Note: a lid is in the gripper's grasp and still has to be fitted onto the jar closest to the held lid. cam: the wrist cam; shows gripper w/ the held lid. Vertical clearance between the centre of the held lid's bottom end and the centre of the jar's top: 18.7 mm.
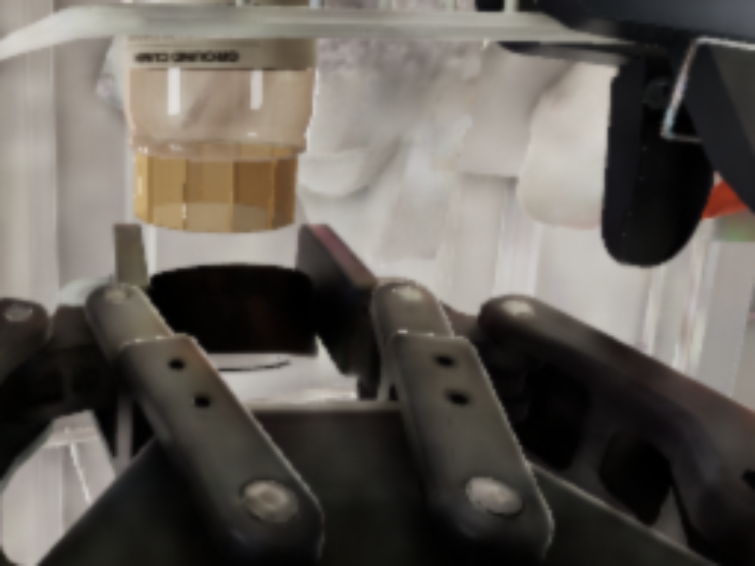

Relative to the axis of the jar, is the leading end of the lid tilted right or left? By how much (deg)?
Left, 5°
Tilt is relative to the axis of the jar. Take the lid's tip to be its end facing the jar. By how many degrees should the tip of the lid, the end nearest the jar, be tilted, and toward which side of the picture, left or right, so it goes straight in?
5° to the right
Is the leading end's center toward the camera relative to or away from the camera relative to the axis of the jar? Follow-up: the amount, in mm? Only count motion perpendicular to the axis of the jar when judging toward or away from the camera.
Hard to tell from this view: somewhere between 3.0 mm toward and 13.0 mm away. A closer look or another angle would help.
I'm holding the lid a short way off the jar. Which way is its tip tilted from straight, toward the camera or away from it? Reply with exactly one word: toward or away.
away
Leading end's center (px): (221, 286)
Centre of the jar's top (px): (214, 216)
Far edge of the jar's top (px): (214, 202)
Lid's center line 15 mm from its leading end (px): (224, 345)
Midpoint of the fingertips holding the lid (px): (216, 255)
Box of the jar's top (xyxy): [135, 202, 294, 233]
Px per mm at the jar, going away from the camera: 0.8
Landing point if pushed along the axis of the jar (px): (224, 213)
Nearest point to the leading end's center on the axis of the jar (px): (211, 289)
